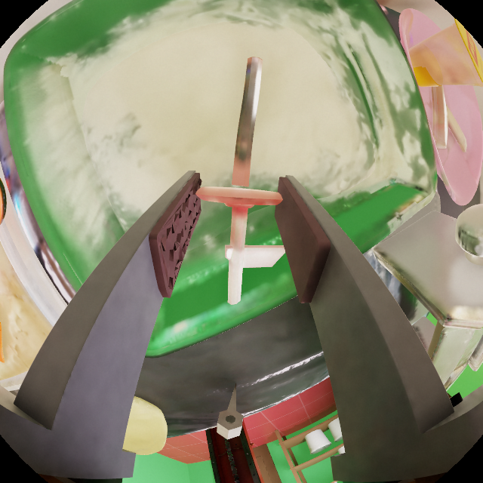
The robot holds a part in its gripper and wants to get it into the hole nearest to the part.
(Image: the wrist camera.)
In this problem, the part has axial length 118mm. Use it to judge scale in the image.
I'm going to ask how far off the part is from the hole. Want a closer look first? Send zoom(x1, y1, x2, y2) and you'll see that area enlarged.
zoom(60, 160, 340, 440)
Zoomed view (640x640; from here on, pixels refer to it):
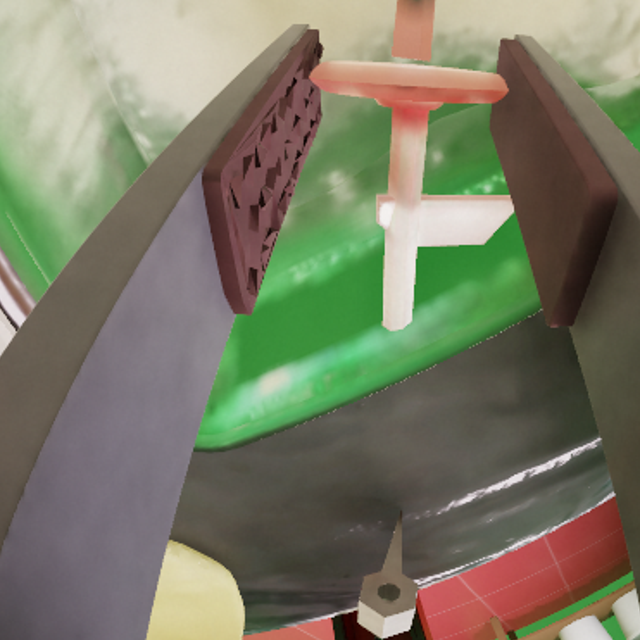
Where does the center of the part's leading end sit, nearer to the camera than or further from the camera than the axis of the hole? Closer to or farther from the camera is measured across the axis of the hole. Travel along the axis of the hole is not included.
Further
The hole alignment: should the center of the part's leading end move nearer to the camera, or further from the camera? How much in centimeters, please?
Nearer, 0.5 cm
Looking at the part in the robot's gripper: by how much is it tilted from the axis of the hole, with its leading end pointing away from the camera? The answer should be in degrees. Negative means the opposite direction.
1
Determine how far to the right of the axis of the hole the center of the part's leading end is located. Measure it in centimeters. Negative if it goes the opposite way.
-0.6
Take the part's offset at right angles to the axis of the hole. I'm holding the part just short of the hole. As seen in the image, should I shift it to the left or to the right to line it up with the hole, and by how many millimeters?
To the right, 6 mm
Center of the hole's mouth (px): (389, 592)
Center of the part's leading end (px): (396, 324)
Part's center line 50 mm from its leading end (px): (413, 97)
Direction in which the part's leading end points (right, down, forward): [-0.08, 0.96, 0.28]
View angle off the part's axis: 57°
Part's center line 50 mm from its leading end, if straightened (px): (418, 97)
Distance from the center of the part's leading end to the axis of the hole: 0.8 cm
